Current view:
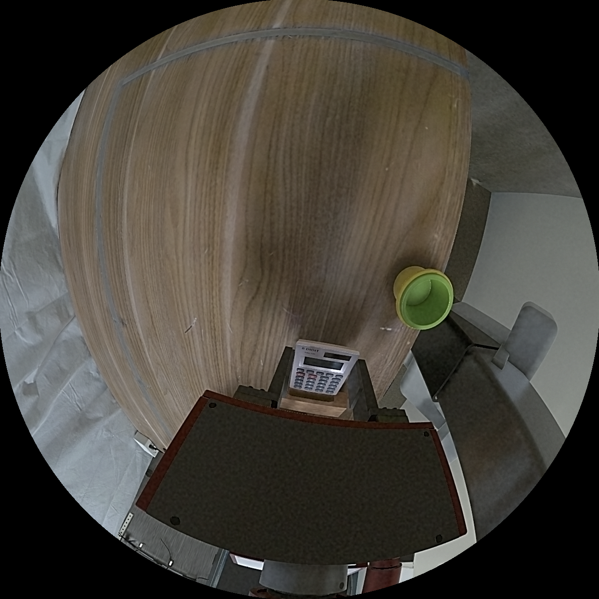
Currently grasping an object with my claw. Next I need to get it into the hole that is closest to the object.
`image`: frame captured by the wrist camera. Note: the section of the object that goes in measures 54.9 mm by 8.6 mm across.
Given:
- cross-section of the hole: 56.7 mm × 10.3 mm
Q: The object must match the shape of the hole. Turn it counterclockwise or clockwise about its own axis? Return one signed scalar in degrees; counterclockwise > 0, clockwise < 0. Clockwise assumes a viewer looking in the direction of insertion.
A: -1
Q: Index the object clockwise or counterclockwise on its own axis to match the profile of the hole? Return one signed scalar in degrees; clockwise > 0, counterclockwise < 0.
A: 1
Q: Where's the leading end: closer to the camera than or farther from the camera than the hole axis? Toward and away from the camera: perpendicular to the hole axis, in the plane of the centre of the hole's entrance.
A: farther
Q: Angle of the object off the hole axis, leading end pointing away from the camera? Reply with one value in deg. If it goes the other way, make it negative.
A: -4
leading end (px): [312, 389]
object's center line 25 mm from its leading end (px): [316, 380]
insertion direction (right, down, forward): [-0.07, 0.72, 0.69]
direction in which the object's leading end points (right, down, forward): [-0.10, 0.75, 0.65]
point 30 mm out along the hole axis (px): [314, 385]
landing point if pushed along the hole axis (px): [312, 392]
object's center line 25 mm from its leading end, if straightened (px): [315, 381]
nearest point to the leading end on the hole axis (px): [311, 392]
